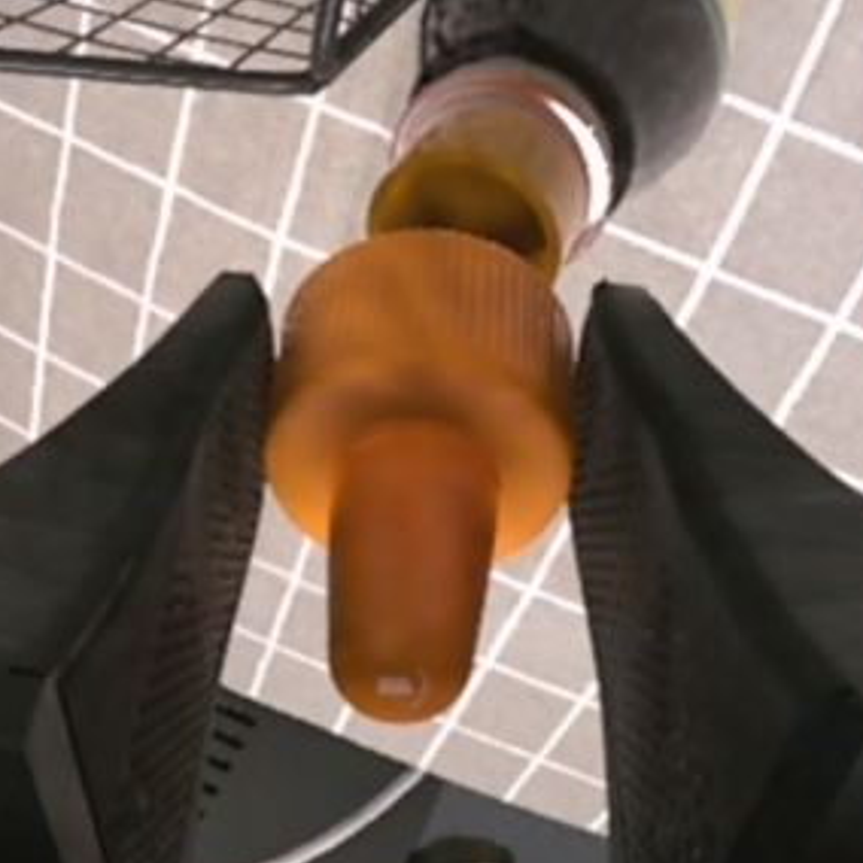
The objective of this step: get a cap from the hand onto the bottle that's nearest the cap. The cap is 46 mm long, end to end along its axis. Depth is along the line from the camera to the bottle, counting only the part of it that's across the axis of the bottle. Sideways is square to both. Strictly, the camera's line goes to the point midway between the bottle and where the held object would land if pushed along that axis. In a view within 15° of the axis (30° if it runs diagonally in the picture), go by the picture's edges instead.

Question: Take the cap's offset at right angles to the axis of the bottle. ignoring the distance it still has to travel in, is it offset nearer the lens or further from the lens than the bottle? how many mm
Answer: further from the lens, 0.9 mm
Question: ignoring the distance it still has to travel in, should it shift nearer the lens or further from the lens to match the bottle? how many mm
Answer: nearer the lens, 0.9 mm
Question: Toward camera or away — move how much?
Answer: 0.9 mm toward the camera.
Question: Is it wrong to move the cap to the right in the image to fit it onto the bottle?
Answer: Yes
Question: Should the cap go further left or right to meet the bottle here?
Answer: left
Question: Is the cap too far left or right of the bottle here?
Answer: right
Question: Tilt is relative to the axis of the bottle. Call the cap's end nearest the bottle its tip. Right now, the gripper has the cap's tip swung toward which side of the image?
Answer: Left
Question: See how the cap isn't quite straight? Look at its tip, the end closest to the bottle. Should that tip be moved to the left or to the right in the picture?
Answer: Right
